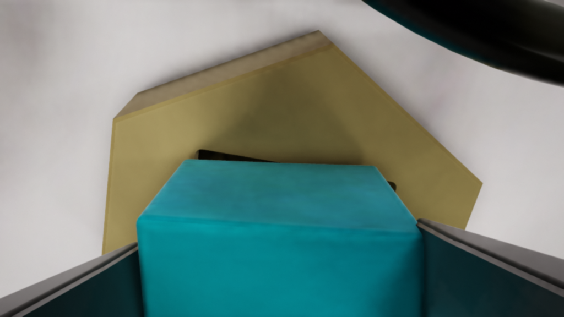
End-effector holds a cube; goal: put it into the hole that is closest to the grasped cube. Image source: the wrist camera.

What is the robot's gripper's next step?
Swing the cube's tail end 7° further from the camera, pivoting on its leading end. Turn it 8° clockwise, as seen from its tail end. Shift the cube 5 mm further from the camera. Then push it straight in.

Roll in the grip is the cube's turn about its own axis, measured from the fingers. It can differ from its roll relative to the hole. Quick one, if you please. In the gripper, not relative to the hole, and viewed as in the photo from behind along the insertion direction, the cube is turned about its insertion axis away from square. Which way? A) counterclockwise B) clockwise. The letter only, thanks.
B

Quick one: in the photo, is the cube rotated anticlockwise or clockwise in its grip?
It's rotated clockwise in its grip.
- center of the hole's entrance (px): [285, 247]
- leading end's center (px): [280, 242]
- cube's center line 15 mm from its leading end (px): [283, 272]
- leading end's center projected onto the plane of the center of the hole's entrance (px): [279, 231]
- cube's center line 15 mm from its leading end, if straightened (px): [284, 280]
